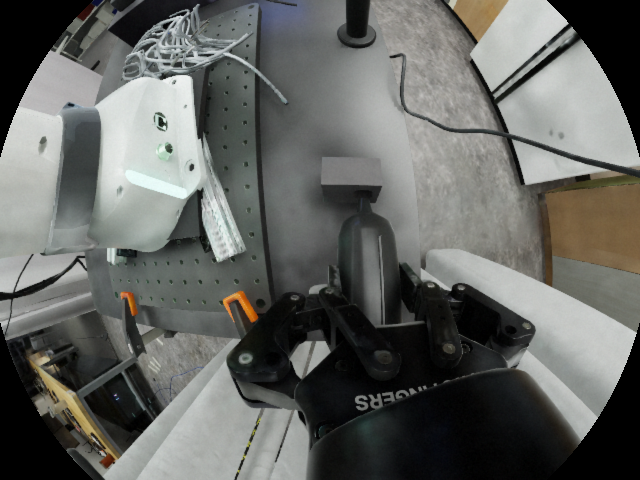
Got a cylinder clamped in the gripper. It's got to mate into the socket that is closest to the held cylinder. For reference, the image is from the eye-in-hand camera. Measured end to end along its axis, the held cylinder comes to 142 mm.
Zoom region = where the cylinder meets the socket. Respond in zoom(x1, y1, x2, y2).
zoom(300, 170, 400, 270)
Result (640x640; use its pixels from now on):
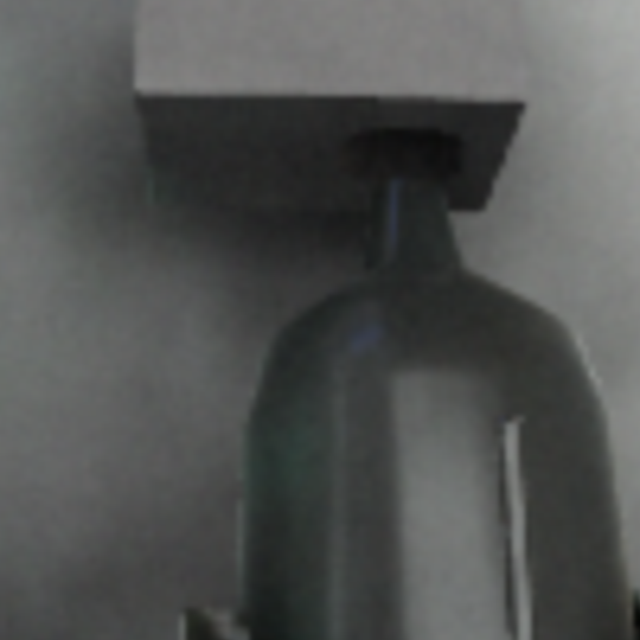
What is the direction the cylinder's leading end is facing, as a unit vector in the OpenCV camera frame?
[0.03, -0.93, 0.37]
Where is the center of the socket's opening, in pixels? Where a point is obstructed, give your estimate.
(403, 156)
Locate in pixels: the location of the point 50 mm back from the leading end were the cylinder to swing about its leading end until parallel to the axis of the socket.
(414, 565)
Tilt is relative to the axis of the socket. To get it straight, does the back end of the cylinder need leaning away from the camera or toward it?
Away from the camera
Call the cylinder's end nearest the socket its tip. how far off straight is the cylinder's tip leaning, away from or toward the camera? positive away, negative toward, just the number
+8°
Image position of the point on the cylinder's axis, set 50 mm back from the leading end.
(428, 551)
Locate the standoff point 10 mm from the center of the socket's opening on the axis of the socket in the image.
(406, 223)
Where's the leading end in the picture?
(407, 195)
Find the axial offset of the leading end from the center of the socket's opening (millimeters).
5.8 mm
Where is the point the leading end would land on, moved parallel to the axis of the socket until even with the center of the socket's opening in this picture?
(406, 156)
